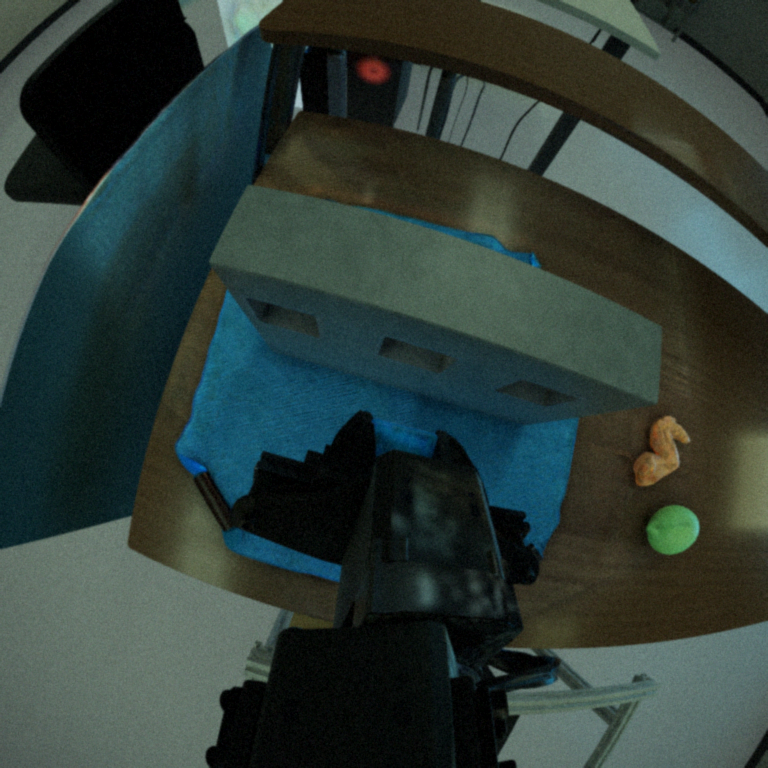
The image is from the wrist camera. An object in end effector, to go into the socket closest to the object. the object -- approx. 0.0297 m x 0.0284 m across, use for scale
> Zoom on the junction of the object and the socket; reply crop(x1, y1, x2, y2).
crop(350, 310, 530, 490)
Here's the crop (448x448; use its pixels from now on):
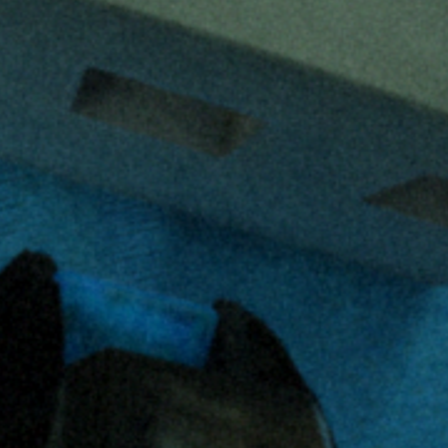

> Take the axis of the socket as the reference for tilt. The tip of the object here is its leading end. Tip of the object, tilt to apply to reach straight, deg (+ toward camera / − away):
-6°

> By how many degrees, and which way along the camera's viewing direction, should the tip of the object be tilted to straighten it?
6° away from the camera

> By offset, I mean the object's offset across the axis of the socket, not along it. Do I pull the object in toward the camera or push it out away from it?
Push it out away from the camera, 7.7 mm.

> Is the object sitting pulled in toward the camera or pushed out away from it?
Pulled in toward the camera, 7.7 mm.

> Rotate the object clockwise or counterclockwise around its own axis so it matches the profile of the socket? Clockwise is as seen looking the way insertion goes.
counterclockwise

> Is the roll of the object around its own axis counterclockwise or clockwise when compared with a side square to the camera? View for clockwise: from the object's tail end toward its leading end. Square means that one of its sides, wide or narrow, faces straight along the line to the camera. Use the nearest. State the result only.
clockwise

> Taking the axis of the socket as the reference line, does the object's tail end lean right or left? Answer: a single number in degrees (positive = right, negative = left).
0

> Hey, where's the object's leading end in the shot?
[125, 285]

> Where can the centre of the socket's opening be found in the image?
[161, 116]

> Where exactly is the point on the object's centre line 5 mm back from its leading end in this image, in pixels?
[118, 312]

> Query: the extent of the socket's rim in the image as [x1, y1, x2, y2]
[69, 65, 271, 158]

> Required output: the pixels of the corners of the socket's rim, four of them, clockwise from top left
[86, 65], [271, 121], [222, 158], [69, 112]

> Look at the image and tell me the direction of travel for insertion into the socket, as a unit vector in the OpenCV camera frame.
[0.27, -0.95, 0.18]

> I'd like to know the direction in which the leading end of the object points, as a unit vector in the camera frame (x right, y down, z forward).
[0.26, -0.96, 0.08]

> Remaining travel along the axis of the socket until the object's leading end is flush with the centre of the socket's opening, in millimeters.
33.1 mm

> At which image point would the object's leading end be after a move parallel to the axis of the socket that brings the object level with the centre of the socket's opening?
[173, 107]

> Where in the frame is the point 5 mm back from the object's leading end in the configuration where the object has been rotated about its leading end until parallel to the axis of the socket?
[118, 312]
